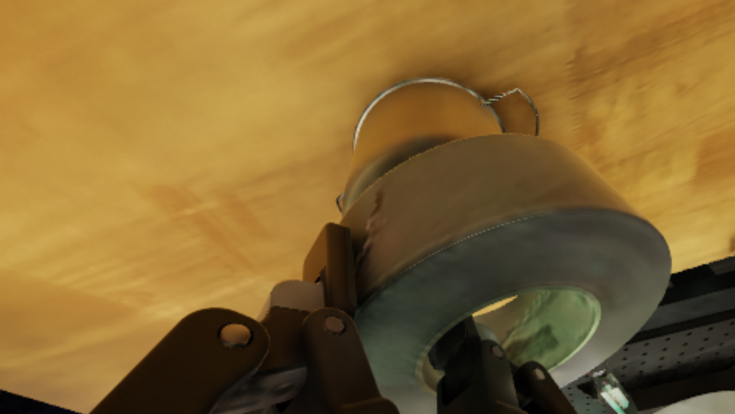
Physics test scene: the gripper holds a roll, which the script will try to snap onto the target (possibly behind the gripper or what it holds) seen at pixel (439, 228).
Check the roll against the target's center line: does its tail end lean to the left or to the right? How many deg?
Right, 10 degrees

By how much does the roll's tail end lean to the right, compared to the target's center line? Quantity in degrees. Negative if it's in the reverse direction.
10

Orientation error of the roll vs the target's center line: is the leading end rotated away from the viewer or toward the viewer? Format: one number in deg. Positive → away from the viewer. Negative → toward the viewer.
-3

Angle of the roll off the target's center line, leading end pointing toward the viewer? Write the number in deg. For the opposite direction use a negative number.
3

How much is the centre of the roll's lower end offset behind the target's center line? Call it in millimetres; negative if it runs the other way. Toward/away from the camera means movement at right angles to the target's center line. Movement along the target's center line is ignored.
18.2

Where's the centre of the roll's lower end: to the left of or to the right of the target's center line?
Right

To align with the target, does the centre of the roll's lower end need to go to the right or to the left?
Left

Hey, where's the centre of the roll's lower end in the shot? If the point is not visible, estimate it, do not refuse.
(477, 272)

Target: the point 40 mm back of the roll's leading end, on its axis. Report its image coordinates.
(506, 338)

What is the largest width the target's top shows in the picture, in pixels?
185 px

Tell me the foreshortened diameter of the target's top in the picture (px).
149 px

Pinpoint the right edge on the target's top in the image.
(528, 215)

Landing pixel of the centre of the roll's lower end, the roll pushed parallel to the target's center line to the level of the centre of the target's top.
(473, 250)

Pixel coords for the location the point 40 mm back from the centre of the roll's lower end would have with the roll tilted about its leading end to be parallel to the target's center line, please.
(490, 339)
